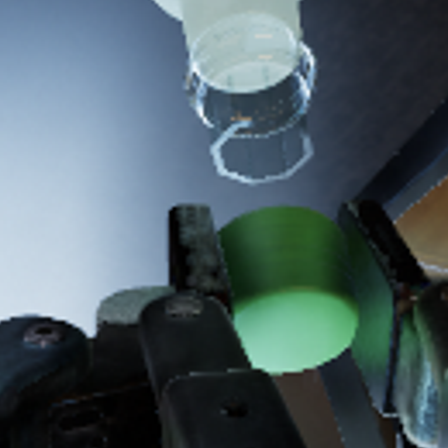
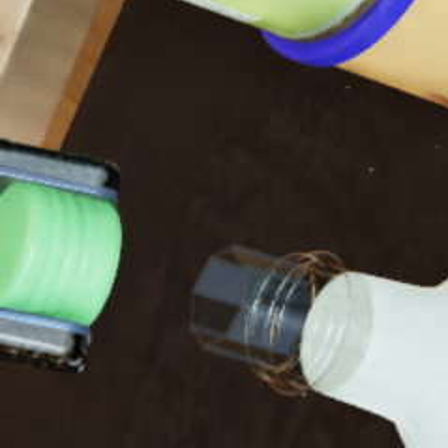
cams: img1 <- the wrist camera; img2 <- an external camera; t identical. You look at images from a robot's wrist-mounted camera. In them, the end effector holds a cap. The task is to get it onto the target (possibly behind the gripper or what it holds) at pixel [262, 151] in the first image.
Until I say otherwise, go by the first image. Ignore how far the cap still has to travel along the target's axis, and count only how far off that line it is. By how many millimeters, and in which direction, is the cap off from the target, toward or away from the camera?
3 mm toward the camera
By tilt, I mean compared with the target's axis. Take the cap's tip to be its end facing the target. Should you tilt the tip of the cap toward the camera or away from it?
toward
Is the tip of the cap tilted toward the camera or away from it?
away
